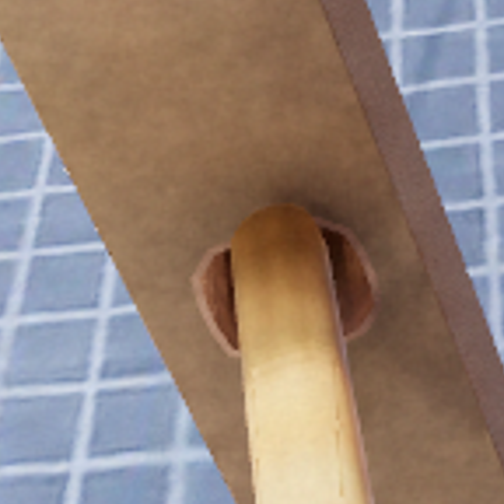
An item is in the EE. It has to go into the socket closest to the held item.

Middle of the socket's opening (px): (287, 292)
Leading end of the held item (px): (277, 232)
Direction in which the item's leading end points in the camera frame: [-0.06, -0.40, 0.91]
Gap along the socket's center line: 1.9 mm
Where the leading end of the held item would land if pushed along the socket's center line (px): (274, 216)
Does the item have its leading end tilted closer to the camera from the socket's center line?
No
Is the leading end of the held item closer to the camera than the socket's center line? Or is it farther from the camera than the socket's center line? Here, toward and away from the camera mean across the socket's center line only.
Closer
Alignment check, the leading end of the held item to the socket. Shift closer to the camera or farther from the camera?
Farther
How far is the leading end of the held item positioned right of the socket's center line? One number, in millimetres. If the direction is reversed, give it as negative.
-0.2
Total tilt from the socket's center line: 9°
